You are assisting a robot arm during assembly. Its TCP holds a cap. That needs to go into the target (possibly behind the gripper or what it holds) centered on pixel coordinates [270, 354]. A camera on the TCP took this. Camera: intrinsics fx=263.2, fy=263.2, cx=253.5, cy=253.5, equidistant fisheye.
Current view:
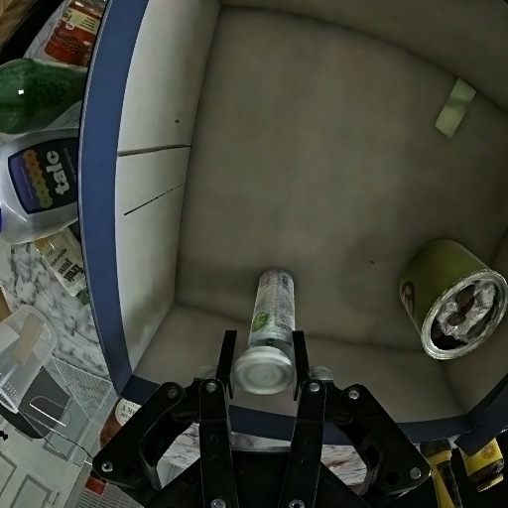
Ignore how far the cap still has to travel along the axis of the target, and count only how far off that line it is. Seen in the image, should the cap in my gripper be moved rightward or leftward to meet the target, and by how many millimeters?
Rightward, 3.8 mm
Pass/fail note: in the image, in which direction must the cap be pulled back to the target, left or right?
Right
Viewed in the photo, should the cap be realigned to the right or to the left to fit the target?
Right
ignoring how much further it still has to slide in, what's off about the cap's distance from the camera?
it's too close
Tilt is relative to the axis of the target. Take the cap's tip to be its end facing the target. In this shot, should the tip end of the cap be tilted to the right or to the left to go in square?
It should be tilted to the right.
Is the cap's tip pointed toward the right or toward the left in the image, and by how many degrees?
Toward the left, 3.6°
